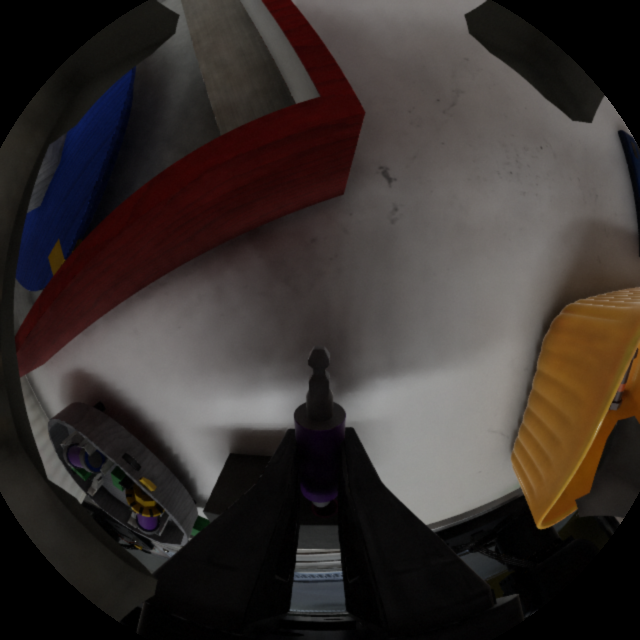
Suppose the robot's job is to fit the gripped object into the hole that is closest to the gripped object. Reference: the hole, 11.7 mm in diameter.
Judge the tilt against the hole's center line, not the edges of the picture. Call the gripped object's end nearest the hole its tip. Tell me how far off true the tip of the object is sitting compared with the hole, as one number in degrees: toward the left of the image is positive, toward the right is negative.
3°
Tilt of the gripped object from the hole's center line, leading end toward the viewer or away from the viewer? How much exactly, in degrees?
1° away
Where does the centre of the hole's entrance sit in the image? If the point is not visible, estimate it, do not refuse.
(325, 506)
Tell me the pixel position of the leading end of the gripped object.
(321, 502)
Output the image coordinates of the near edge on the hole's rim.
(326, 516)
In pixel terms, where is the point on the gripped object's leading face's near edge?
(321, 508)
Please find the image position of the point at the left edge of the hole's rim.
(313, 508)
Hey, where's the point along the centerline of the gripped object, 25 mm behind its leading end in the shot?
(320, 472)
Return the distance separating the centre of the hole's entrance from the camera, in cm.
13.6 cm
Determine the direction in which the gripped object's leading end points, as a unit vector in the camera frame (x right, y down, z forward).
[0.01, 0.96, 0.28]
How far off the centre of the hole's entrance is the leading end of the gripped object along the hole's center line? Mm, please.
4.6 mm
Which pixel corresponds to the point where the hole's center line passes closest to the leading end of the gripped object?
(324, 502)
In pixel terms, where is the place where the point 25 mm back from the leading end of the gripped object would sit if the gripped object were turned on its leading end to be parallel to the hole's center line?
(317, 472)
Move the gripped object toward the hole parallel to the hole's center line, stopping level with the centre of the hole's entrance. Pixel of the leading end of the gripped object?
(321, 507)
